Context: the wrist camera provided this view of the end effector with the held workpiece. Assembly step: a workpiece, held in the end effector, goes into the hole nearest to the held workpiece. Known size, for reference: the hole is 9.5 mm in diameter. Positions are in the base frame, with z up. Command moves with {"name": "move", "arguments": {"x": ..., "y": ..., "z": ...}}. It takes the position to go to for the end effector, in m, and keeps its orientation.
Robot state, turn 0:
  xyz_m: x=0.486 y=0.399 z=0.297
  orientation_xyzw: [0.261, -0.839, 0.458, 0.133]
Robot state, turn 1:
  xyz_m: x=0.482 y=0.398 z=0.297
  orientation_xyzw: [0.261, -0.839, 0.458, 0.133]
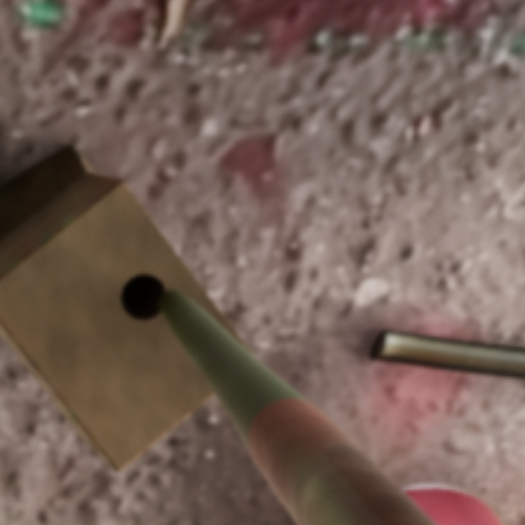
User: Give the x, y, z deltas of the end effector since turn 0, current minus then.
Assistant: x=-0.004 y=-0.001 z=0.000

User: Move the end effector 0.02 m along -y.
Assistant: {"name": "move", "arguments": {"x": 0.482, "y": 0.378, "z": 0.297}}
